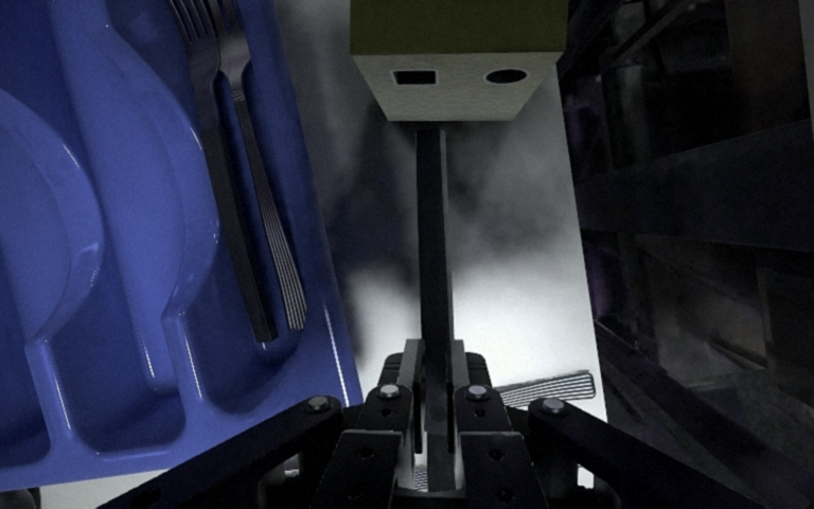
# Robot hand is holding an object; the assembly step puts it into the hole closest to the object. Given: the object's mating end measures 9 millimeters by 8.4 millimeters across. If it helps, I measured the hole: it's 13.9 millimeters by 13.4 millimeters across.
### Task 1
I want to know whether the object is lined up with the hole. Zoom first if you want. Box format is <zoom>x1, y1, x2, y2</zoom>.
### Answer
<zoom>310, 30, 500, 220</zoom>
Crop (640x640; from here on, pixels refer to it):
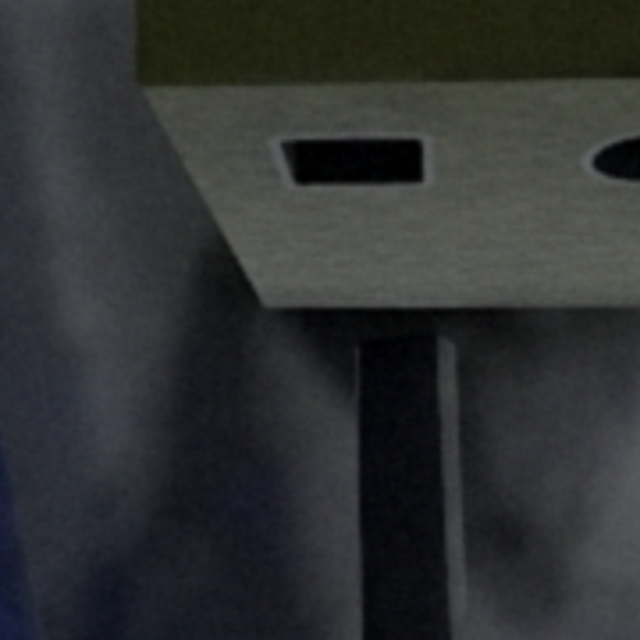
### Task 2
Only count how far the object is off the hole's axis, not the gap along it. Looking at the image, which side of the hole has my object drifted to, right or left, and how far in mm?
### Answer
Right, 5.7 mm
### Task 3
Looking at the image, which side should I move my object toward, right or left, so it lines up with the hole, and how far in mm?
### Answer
Left, 5.7 mm
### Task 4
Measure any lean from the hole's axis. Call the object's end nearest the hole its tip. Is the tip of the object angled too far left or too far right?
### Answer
Too far left
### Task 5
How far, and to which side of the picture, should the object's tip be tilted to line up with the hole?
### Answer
4° to the right
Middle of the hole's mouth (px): (354, 162)
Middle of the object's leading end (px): (406, 342)
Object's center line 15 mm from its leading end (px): (411, 491)
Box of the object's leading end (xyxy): [354, 331, 456, 352]
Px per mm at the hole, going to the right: 9.8
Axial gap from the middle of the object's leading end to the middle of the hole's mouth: 17.7 mm
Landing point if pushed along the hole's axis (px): (410, 162)
